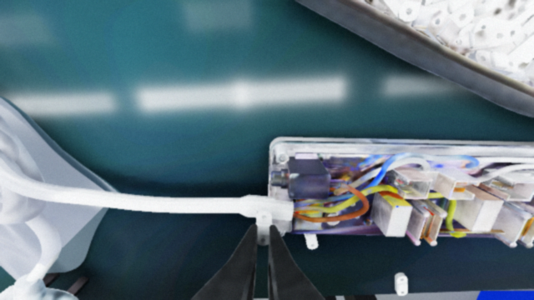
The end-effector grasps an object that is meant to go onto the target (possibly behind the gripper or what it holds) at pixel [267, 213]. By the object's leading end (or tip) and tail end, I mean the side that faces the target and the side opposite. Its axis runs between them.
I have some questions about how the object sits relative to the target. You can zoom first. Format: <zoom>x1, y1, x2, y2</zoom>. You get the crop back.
<zoom>230, 170, 330, 270</zoom>
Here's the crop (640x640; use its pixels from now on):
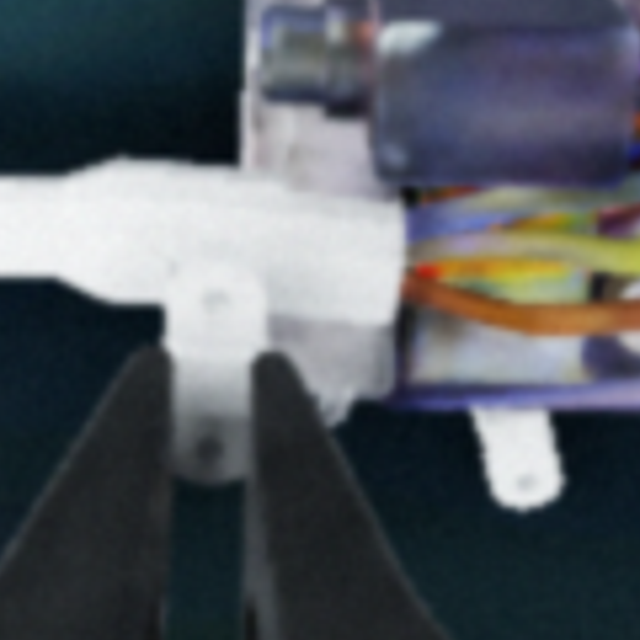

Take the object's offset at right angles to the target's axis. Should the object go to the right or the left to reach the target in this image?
The right

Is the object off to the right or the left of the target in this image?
The left

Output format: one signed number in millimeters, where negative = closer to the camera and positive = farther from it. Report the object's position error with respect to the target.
3.4

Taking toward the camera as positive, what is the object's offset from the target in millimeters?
-3.4 mm

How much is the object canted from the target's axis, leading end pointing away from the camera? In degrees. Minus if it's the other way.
1

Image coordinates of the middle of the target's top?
[237, 281]

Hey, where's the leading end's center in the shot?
[213, 351]

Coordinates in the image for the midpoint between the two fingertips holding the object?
[211, 409]

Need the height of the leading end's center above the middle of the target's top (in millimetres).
4.5

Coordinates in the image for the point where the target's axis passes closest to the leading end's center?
[237, 316]

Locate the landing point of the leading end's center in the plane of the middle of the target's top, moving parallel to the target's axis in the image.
[215, 315]
